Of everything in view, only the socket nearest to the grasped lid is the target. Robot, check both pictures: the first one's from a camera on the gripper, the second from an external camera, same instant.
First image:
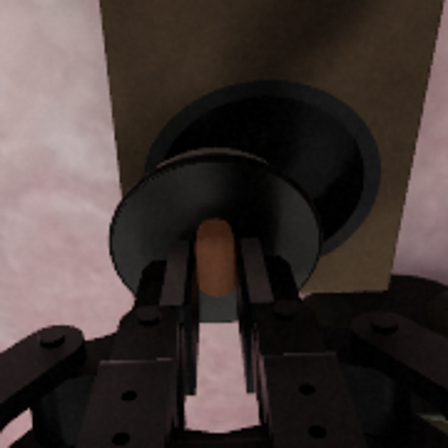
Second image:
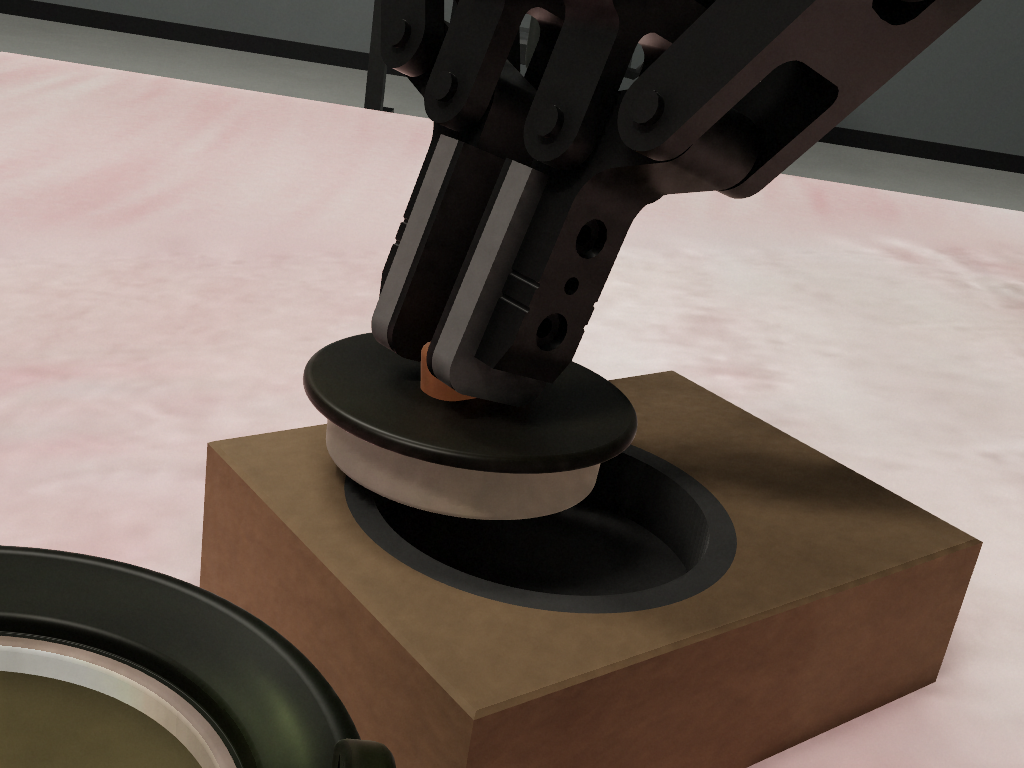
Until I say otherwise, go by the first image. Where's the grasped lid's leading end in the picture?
(214,217)
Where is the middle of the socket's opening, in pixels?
(261,186)
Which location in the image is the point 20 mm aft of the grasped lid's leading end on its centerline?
(216,264)
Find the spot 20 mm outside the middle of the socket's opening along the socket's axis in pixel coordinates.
(269,232)
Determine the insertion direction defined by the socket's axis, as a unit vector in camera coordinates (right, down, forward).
[-0.02, -0.53, 0.85]
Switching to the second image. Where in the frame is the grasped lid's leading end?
(461,456)
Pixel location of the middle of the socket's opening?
(541,501)
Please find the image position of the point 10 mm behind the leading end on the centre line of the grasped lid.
(470,405)
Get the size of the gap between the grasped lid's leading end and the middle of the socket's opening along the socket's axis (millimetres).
3.5 mm
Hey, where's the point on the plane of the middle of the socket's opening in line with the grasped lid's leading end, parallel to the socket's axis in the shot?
(459,473)
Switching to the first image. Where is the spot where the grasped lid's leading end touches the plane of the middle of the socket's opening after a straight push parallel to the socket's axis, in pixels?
(213,210)
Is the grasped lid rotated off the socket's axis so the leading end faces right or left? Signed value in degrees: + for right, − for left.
0.5
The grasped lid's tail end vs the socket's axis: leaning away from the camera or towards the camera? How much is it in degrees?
Towards, 1.8 degrees
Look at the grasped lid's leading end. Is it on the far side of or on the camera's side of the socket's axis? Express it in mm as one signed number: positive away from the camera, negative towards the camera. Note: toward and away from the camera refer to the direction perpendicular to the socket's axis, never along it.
6.7
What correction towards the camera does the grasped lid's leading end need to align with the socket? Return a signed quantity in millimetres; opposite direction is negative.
6.7
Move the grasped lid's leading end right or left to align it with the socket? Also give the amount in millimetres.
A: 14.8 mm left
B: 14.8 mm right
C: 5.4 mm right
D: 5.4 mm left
B
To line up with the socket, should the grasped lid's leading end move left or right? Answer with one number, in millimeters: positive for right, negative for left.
14.8
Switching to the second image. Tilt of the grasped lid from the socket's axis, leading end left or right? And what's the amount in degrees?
Left, 0.9 degrees
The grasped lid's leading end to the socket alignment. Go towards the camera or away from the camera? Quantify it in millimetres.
Towards, 5.5 mm
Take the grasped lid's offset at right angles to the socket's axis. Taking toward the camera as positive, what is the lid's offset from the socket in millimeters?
-5.5 mm
